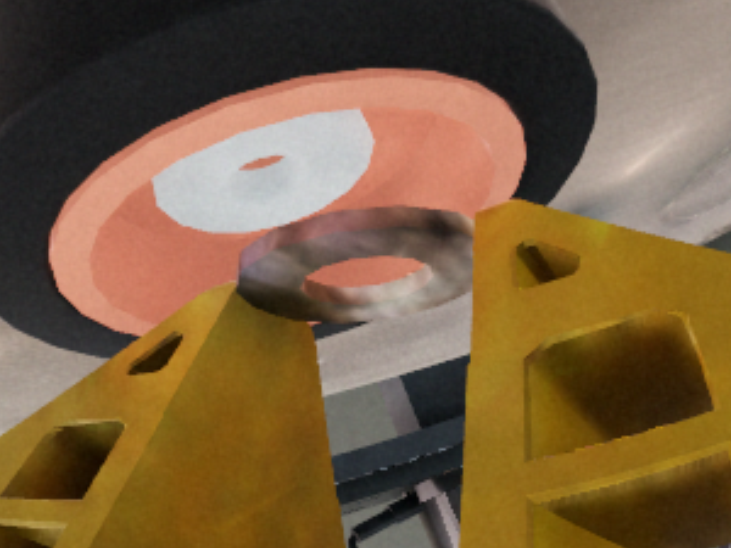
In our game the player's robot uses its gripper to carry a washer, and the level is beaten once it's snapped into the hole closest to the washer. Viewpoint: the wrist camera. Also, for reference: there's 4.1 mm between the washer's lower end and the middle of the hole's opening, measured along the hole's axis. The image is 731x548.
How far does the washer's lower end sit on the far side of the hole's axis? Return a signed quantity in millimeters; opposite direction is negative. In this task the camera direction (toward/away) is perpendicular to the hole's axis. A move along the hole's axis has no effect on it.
0.8

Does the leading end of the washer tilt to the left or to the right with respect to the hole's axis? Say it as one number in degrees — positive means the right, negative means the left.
13

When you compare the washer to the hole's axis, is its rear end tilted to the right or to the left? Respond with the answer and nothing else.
left

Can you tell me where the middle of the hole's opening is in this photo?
[299, 243]

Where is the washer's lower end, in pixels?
[365, 263]

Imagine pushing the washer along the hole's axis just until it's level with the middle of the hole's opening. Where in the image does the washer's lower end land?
[351, 229]

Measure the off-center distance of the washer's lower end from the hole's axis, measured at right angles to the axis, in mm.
5.6 mm
